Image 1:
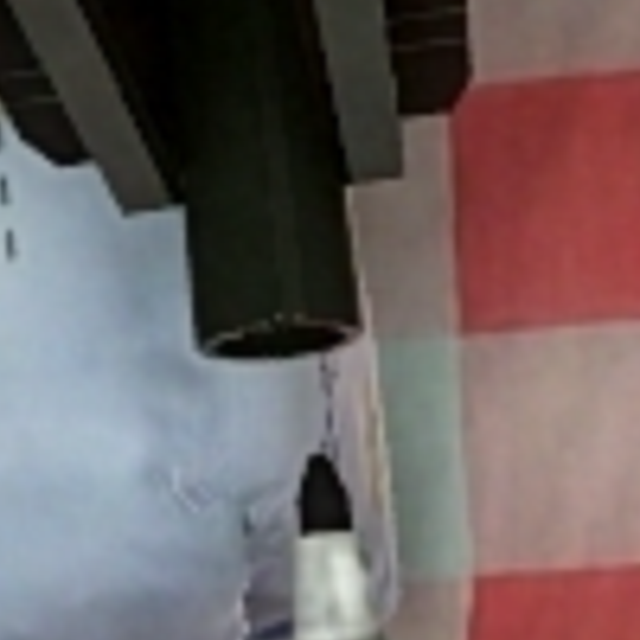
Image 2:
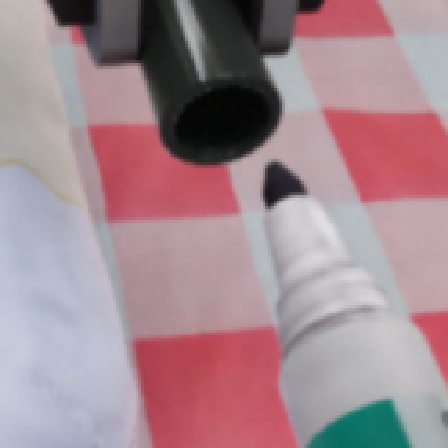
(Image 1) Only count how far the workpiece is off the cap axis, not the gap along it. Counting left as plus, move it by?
2.4 mm
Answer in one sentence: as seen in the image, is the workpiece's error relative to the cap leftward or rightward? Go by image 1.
Its error is rightward.
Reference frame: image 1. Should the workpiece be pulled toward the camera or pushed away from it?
pushed
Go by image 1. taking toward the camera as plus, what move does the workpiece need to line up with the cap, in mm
-3.6 mm
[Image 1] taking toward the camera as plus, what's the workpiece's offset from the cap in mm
+3.6 mm
